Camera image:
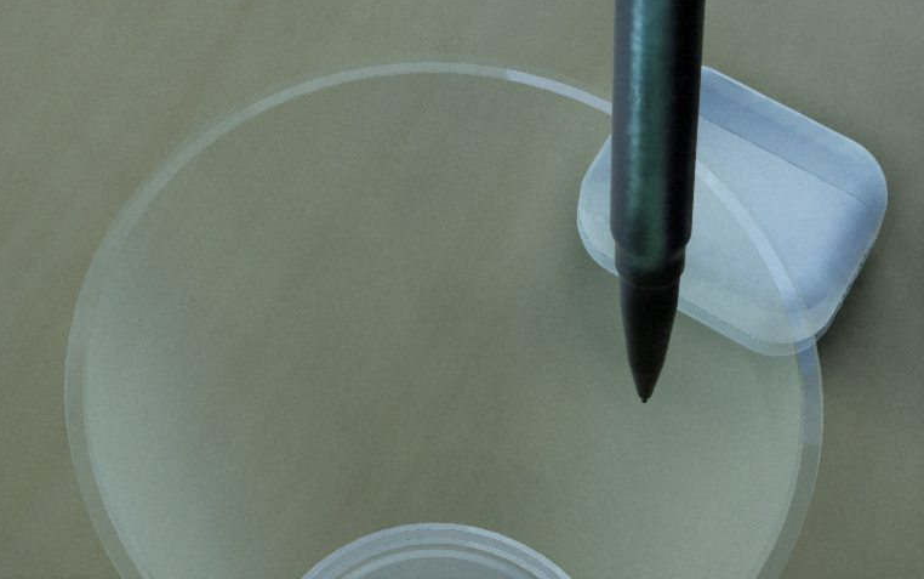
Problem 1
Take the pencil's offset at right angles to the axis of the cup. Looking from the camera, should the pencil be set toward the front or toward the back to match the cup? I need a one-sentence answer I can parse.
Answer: It should be set toward the back.

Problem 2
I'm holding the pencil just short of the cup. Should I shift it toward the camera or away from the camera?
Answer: I should shift it away from the camera.

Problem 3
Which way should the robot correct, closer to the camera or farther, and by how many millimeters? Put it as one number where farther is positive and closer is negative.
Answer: +2.5 mm

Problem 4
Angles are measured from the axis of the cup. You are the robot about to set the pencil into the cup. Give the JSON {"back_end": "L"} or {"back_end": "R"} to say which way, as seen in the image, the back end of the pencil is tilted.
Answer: {"back_end": "L"}

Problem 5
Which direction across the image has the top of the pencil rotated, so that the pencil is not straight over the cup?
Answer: Left

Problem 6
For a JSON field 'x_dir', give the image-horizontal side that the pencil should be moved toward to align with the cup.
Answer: left

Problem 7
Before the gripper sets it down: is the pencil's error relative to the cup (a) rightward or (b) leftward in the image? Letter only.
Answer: a

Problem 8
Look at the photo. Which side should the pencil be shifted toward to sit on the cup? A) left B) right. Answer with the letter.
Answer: A

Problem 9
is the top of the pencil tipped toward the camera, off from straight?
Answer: no
